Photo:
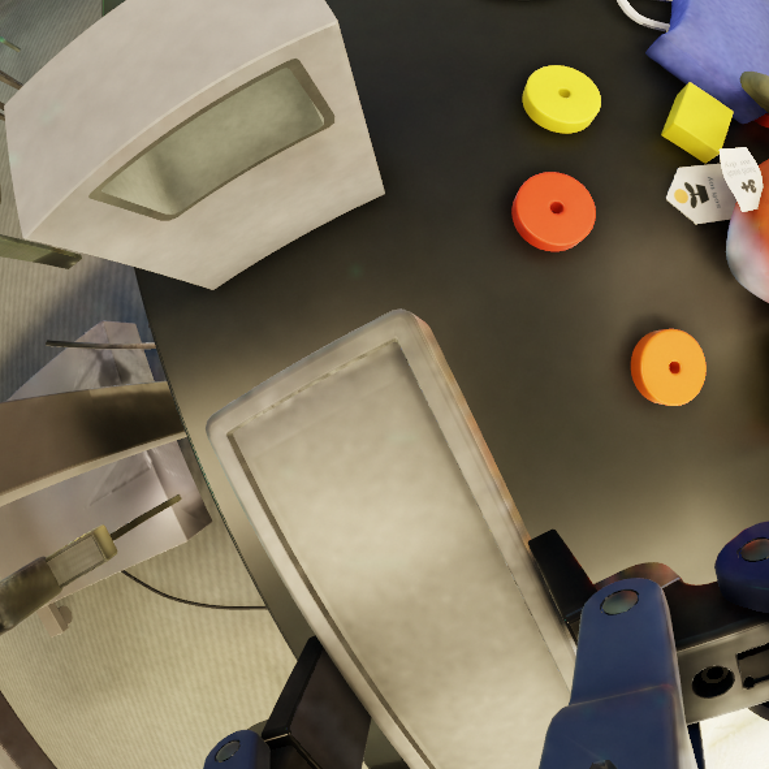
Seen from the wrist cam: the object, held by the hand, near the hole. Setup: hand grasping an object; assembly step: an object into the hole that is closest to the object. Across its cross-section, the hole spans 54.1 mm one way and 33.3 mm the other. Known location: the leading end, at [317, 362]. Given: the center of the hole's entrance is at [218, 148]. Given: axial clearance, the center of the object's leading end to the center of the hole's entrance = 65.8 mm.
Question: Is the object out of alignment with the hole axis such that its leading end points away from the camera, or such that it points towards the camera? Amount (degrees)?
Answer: Away, 2°

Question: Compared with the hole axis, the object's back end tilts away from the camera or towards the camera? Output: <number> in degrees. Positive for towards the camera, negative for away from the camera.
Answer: 2

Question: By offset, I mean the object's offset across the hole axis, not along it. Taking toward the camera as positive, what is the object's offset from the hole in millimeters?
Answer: 6.2 mm

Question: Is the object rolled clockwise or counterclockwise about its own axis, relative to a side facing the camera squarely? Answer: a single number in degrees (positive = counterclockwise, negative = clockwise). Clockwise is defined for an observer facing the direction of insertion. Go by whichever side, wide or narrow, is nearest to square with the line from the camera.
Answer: 13
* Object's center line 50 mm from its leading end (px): [421, 560]
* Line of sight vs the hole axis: 54°
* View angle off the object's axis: 81°
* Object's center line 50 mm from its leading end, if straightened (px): [420, 557]
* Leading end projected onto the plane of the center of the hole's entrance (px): [215, 135]
